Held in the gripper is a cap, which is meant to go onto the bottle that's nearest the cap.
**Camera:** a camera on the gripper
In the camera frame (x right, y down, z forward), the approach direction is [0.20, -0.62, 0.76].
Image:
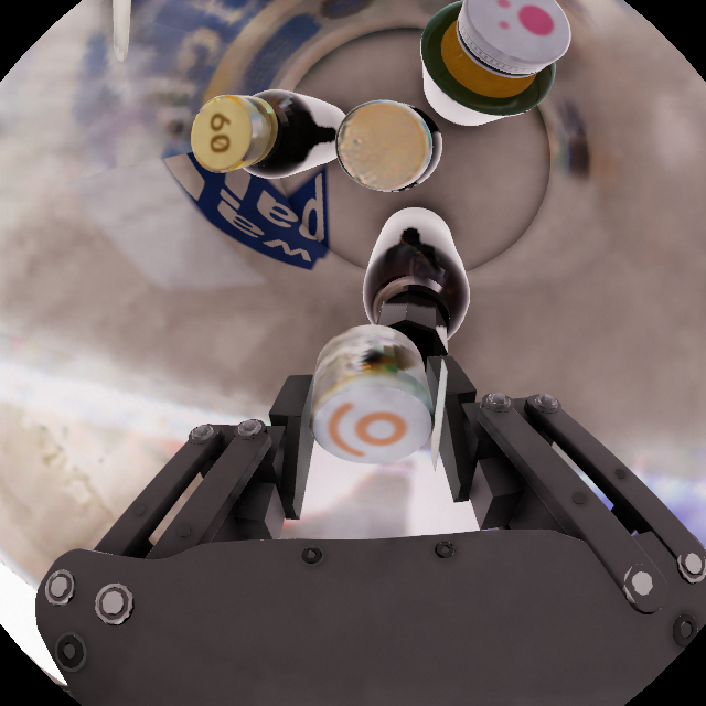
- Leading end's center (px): [370, 374]
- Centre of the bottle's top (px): [407, 353]
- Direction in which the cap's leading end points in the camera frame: [0.02, -0.57, 0.82]
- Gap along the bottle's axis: 1.59 cm
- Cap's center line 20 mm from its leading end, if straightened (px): [356, 429]
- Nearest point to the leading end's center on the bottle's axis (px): [403, 387]
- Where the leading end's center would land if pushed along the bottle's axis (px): [378, 341]

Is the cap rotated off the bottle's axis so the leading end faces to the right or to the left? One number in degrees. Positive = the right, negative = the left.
-11

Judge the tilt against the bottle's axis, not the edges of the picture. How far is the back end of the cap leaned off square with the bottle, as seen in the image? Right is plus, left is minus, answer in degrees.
11°

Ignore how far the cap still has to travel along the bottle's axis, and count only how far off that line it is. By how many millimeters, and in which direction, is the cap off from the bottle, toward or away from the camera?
3.1 mm toward the camera

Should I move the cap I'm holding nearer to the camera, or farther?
I should move it farther.

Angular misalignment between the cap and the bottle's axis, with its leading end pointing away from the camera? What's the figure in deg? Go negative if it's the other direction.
5
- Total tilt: 12°
